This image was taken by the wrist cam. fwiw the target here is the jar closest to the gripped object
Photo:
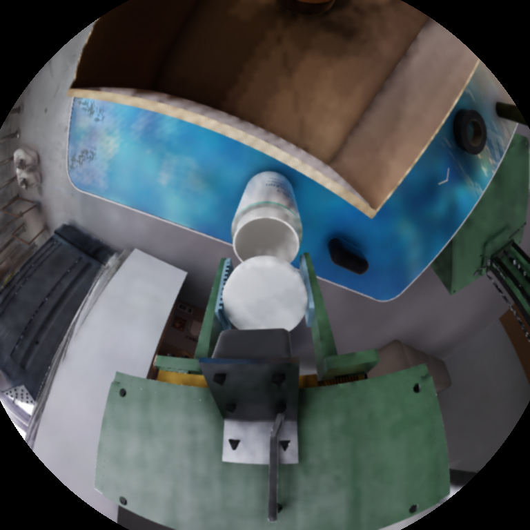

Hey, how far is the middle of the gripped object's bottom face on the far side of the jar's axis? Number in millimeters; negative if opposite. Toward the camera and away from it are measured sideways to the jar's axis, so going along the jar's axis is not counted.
24
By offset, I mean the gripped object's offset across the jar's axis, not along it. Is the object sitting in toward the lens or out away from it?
out
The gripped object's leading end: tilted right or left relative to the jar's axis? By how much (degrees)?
right, 1 degree
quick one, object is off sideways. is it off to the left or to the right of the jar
to the right
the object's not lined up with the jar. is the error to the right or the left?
to the right
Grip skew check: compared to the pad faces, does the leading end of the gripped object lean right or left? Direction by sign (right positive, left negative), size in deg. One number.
0
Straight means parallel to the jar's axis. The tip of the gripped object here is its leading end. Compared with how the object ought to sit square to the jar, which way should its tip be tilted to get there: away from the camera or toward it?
Toward it
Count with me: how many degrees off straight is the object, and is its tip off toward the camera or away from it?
24 degrees, away from the camera.
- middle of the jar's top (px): [265, 246]
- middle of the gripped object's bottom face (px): [265, 293]
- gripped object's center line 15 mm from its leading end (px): [264, 303]
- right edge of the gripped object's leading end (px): [304, 295]
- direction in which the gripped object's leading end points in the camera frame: [0.04, -0.26, 0.96]
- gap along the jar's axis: 19 mm
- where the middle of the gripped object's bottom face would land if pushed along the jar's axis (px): [266, 274]
